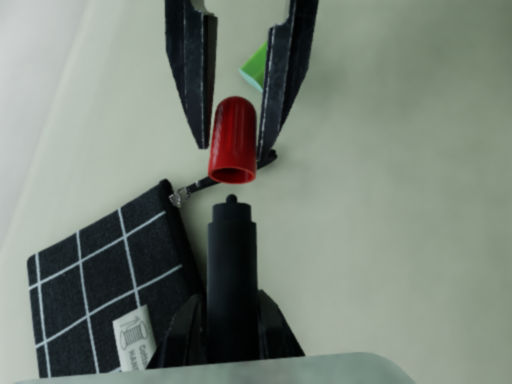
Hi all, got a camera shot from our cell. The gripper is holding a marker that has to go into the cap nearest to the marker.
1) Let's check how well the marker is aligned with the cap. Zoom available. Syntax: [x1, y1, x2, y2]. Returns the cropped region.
[120, 124, 380, 384]
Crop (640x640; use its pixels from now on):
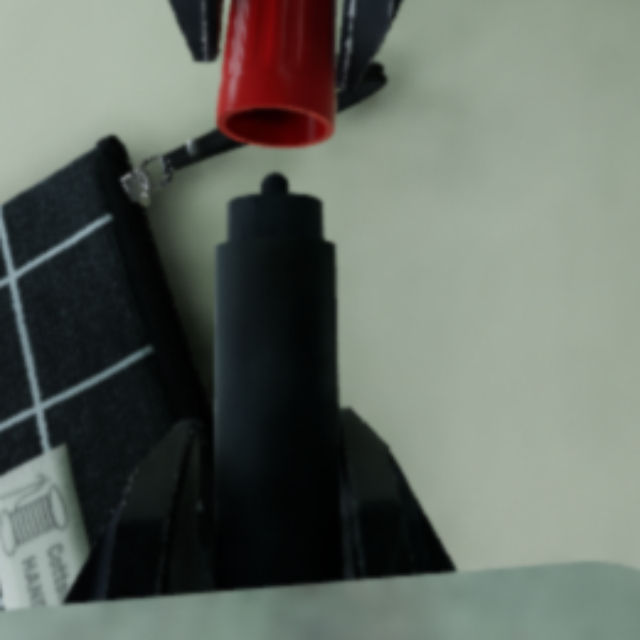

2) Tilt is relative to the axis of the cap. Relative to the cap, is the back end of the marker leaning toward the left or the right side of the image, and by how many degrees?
Toward the right side, 4.3 degrees

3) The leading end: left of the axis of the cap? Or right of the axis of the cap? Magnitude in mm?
right, 0.3 mm
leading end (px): [274, 172]
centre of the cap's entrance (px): [275, 127]
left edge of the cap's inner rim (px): [224, 124]
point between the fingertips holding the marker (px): [278, 415]
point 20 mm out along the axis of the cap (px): [267, 246]
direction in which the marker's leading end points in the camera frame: [-0.03, -0.96, 0.27]
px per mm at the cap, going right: 6.1
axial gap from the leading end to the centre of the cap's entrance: 7.7 mm
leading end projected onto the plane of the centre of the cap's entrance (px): [277, 128]
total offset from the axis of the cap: 0.3 mm
